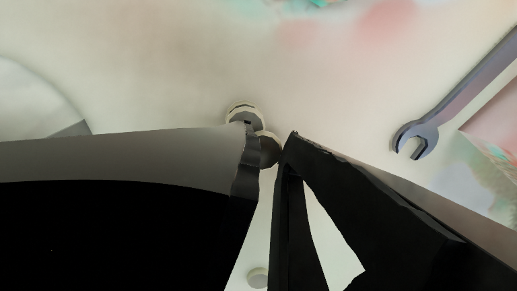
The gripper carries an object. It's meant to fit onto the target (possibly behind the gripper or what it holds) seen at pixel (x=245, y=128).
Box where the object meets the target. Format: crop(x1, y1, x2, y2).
crop(200, 90, 320, 210)
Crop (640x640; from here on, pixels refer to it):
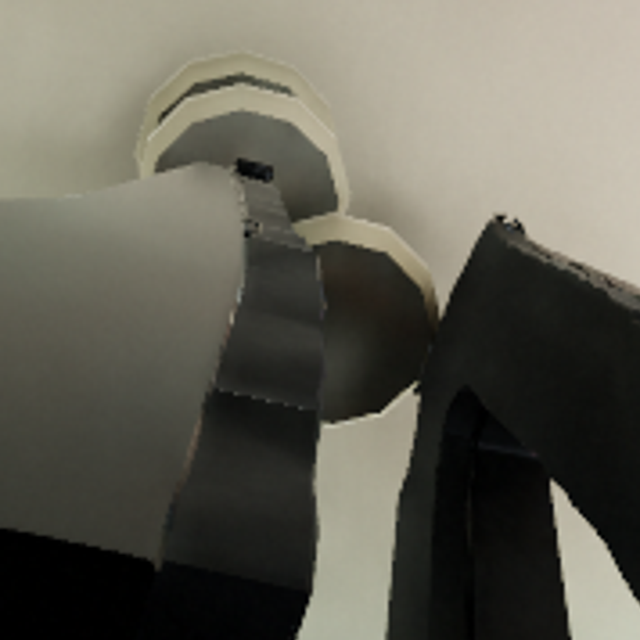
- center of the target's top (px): (243, 202)
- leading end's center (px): (330, 313)
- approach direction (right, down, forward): [-0.06, -0.42, 0.91]
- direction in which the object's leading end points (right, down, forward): [-0.04, -0.33, 0.94]
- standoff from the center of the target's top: 2.4 mm
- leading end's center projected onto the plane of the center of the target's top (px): (328, 300)

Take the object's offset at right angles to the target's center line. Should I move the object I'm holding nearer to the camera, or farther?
I should move it nearer.

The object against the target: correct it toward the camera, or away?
toward the camera

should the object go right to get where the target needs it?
no

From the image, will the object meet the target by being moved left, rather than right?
Yes
